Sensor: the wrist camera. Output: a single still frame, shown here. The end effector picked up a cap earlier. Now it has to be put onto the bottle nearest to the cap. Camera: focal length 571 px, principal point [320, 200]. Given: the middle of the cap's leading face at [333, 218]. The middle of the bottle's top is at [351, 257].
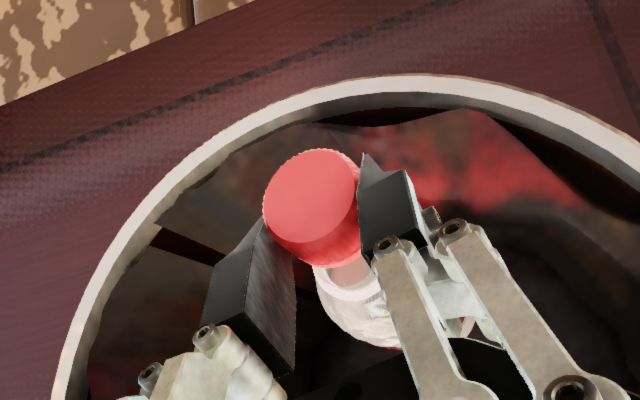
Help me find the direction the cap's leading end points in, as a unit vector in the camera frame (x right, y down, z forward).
[0.42, 0.39, 0.82]
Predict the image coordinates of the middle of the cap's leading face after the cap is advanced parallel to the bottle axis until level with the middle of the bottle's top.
[375, 250]
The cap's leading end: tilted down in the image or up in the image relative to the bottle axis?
down
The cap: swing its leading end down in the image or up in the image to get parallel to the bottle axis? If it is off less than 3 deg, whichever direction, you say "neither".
up
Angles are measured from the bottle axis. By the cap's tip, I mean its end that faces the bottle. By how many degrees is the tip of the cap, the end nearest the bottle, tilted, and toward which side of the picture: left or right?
5.2° to the right
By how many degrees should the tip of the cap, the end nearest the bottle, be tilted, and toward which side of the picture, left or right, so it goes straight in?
5.2° to the left
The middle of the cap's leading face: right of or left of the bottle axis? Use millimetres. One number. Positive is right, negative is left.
9
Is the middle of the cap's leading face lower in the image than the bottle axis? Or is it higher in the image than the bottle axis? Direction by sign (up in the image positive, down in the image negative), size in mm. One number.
2
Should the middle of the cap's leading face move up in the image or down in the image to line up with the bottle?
down
